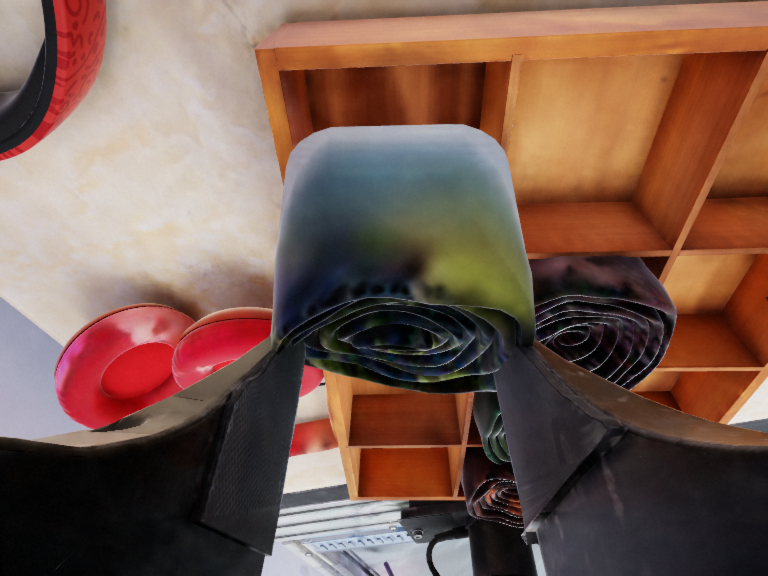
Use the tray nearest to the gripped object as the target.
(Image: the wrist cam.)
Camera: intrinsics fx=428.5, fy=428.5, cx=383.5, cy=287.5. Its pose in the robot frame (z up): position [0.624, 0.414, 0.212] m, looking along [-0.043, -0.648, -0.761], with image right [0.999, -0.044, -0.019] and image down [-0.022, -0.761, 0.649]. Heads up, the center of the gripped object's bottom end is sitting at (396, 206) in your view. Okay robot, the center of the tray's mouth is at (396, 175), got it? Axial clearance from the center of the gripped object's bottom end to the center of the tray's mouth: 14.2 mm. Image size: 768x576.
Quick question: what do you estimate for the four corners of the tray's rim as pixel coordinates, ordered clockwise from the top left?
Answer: (277, 70), (512, 59), (486, 254), (313, 258)

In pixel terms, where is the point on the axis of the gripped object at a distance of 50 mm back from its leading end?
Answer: (396, 323)

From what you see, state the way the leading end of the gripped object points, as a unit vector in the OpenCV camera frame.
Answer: [0.01, -0.88, 0.48]

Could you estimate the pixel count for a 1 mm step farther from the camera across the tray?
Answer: 2.3

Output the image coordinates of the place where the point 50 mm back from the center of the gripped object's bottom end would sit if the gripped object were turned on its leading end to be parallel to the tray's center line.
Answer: (396, 289)

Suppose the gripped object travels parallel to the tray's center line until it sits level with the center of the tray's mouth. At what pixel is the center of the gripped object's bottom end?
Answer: (396, 188)

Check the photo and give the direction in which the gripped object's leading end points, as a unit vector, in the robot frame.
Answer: [0.01, 0.35, -0.94]

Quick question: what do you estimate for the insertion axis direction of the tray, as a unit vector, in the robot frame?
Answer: [0.00, 0.00, -1.00]

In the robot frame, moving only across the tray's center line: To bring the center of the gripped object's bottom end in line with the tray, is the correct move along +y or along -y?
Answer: +y

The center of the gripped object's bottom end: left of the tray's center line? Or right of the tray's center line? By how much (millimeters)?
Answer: left, 0.3 mm

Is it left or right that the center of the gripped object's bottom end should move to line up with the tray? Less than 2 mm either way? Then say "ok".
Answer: ok

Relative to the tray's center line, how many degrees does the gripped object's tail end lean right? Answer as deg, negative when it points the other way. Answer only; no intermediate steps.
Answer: 0

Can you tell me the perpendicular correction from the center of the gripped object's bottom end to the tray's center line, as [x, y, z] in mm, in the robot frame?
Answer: [0.4, 5.9, 0.0]

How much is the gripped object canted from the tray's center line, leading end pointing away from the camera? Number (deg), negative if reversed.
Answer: -21

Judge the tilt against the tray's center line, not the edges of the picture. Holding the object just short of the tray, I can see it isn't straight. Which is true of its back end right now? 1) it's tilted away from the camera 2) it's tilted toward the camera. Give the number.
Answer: 1

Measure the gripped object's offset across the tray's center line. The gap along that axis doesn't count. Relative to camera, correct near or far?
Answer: Near

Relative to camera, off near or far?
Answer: Far
